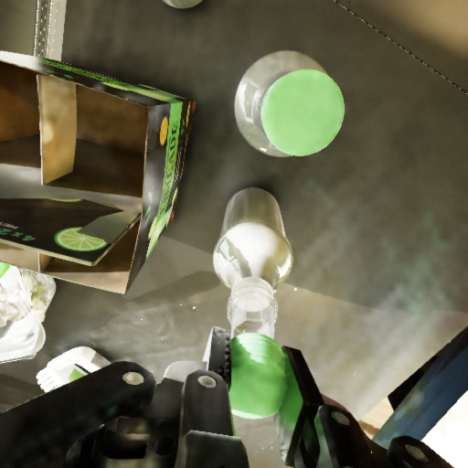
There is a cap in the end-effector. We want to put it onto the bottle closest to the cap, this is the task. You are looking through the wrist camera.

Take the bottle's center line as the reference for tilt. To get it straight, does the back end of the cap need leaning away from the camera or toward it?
Away from the camera
